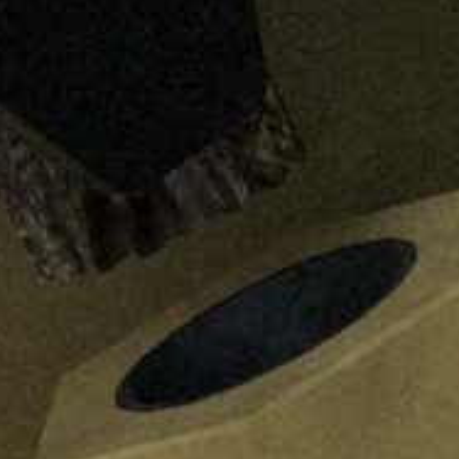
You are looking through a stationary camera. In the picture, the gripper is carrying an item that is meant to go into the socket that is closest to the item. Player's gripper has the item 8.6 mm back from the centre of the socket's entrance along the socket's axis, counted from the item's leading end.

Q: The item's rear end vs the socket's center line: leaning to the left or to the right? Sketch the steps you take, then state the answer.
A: Leading end at (174, 218)
10 mm back along its center line: (113, 91)
If it were straight, that would be at (109, 96)
The difference has a component of 4.9 px to the right
At about 14.19 px/mm, that's 4.9 / 14.19 = 0.3 mm
Its rear end leans asin(0.3 / 10) = 2° that way, so its leading end points to the left
Final answer: right
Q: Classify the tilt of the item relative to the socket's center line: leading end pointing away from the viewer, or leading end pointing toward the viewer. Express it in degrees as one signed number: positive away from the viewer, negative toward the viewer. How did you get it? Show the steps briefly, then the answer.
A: If it were straight, the item would be seen about 76° from end-on
It's seen about 81° from end-on
Its rear end leans 81 - 76 = 5° away from the viewer, so its leading end points toward the viewer
Final answer: -5
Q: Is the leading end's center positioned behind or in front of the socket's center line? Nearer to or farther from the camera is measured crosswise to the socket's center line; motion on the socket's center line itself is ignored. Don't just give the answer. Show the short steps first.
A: Leading end at (174, 218), socket at (265, 324)
Gap along the axis ≈ 8.6 mm
Pushed straight in, it lands at (229, 322)
Its miss has a component of 18.7 px away from the viewer
Scale that way ≈ 3.6 px/mm
Offset = 18.7 / 3.6 = 5.2 mm
Final answer: behind
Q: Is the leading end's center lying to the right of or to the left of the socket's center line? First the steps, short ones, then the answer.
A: Leading end at (174, 218), socket at (265, 324)
Gap along the axis ≈ 8.6 mm
Pushed straight in, it lands at (229, 322)
Its miss has a component of 31.8 px to the left
Scale that way ≈ 14.13 px/mm
Offset = 31.8 / 14.13 = 2.3 mm
Final answer: left
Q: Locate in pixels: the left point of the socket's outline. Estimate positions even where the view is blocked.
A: (129, 396)
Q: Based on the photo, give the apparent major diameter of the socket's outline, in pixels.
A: 305
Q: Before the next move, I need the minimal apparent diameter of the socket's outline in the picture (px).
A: 78
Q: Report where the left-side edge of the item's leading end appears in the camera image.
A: (40, 282)
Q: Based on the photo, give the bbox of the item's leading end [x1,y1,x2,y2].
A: [40, 151, 307, 285]
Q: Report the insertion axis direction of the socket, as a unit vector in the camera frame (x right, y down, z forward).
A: [0.43, 0.85, 0.30]
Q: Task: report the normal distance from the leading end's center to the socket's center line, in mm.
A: 5.7
